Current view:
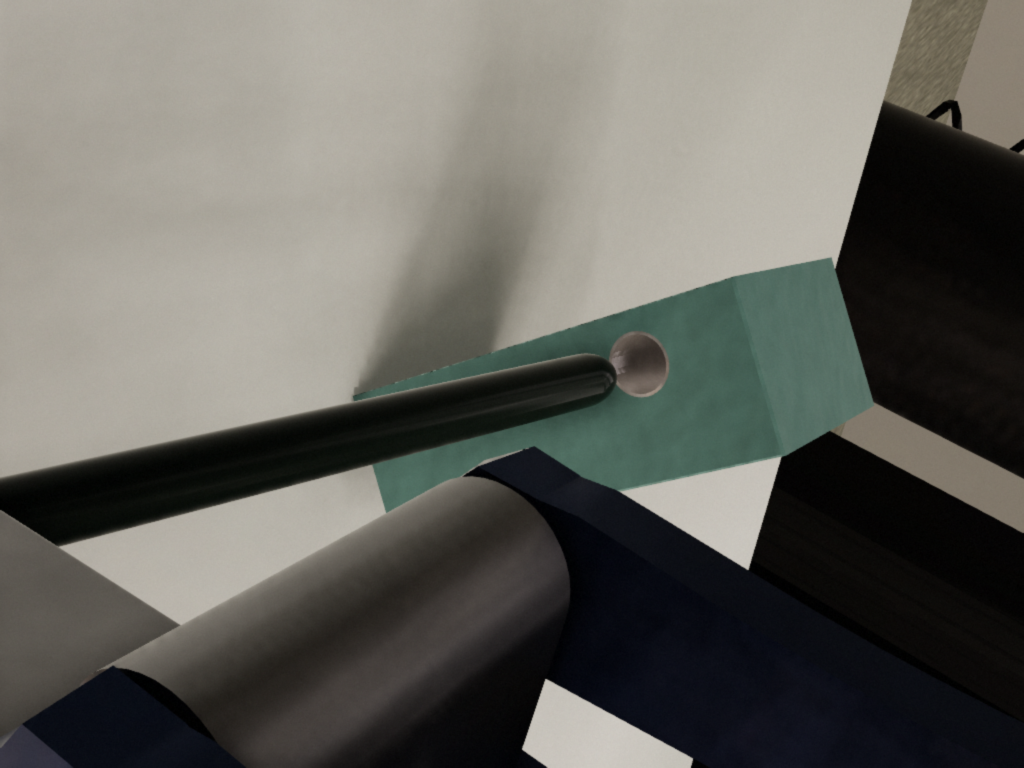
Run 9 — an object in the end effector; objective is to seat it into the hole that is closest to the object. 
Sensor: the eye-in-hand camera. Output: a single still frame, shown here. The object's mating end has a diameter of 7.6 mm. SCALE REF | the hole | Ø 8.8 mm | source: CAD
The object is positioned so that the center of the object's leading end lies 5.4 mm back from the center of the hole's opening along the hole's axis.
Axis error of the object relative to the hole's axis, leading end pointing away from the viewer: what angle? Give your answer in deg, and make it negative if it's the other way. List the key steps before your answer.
If it were straight, the object would be seen about 29° from end-on
It's seen about 37° from end-on
Its tail end leans 37 - 29 = 8° away from the viewer, so its leading end points toward the viewer
Answer: -8
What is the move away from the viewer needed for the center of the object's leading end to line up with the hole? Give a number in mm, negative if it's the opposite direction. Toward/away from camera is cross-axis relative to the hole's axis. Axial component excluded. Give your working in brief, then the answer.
Leading end at (609, 374), hole at (638, 364)
Gap along the axis ≈ 5.4 mm
Pushed straight in, it lands at (626, 369)
Its miss has a component of 12.8 px away from the viewer
Scale that way ≈ 6.05 px/mm
Offset = 12.8 / 6.05 = 2.1 mm
Answer: -2.1
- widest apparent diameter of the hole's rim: 61 px
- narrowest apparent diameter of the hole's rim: 53 px
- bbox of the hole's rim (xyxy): [611, 334, 666, 393]
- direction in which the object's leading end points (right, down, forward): [0.65, -0.15, 0.74]
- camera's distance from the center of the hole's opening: 17.9 cm
